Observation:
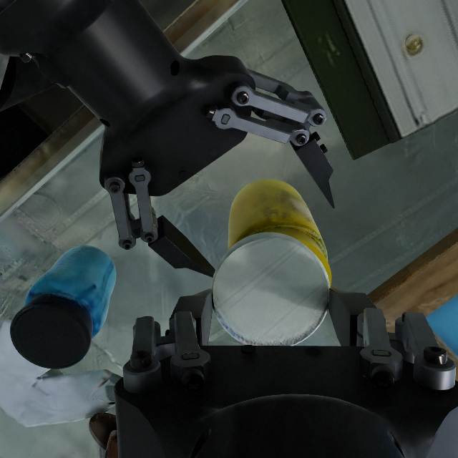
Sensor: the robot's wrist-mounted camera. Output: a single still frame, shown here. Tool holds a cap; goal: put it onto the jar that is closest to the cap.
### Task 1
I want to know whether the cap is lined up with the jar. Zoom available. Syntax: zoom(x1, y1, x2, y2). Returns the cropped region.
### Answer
zoom(170, 180, 370, 380)
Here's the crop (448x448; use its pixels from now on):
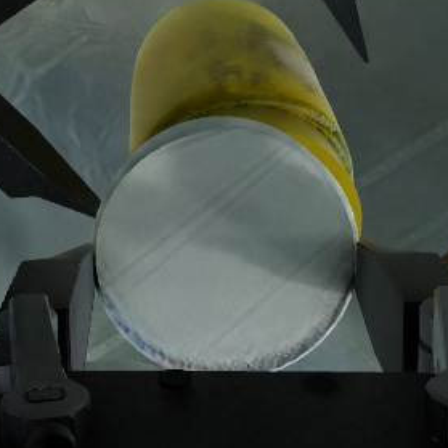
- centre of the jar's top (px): (250, 228)
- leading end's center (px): (221, 235)
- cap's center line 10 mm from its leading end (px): (222, 249)
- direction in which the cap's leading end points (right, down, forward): [0.05, -0.18, 0.98]
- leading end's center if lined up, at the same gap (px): (253, 243)
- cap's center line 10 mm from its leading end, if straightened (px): (224, 258)
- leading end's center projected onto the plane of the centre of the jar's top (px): (219, 220)
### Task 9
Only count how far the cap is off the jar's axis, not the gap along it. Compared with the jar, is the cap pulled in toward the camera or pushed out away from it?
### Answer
Pulled in
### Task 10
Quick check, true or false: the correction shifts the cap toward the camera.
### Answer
False
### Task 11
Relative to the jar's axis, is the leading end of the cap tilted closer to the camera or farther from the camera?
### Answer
farther
